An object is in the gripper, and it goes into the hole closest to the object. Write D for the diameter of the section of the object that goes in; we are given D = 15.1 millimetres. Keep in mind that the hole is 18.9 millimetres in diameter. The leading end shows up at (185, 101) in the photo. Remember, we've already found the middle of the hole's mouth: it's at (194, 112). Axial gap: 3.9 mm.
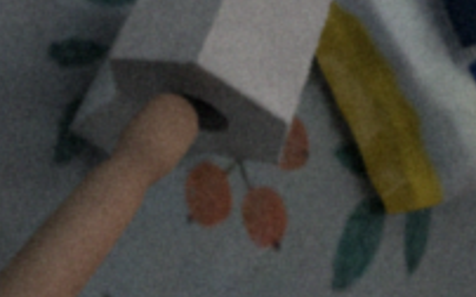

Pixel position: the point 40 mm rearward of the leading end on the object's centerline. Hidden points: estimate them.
(79, 233)

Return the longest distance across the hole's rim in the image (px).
72 px

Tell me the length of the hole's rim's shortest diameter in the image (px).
28 px

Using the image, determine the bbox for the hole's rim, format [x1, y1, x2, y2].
[161, 92, 228, 132]

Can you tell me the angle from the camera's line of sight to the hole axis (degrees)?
67°

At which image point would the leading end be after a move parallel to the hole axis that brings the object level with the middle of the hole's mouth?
(191, 88)

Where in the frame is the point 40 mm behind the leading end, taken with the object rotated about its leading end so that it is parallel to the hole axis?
(118, 258)

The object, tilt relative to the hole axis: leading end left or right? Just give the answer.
right

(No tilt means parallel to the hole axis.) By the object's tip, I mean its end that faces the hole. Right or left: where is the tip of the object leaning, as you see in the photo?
right

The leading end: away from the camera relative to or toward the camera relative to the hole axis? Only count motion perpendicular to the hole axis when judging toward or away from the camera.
toward

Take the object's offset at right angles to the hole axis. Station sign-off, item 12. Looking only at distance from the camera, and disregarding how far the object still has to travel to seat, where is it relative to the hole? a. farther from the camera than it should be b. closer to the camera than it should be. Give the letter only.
b

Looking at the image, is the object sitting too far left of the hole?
Yes

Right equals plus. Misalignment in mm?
-3 mm
